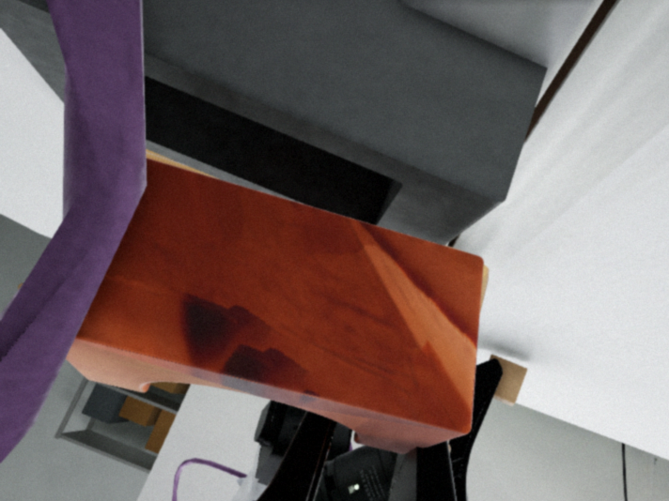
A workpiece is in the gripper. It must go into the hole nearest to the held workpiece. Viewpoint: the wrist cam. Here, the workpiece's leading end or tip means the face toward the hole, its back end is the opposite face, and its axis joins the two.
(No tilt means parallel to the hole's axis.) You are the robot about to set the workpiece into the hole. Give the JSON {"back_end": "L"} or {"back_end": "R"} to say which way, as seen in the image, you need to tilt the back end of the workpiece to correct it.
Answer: {"back_end": "L"}

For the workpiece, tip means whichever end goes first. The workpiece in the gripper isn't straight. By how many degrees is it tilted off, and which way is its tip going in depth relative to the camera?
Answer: 16°, tip away from the camera

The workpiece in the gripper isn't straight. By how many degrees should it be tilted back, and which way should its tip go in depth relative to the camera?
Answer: 16°, tip toward the camera

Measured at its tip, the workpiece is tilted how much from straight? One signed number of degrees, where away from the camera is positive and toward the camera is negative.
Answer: +16°

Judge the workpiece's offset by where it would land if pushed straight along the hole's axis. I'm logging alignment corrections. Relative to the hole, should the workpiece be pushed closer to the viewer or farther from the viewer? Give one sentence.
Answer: It should be pushed farther from the viewer.

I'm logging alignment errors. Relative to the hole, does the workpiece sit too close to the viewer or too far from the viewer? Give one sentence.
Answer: It sits too close to the viewer.

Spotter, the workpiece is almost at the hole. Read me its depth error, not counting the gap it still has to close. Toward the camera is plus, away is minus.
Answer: +5.8 mm

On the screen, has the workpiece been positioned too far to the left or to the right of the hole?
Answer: It has been positioned too far to the right.

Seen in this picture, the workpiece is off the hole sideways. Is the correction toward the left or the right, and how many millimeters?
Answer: Toward the left, 17.1 mm
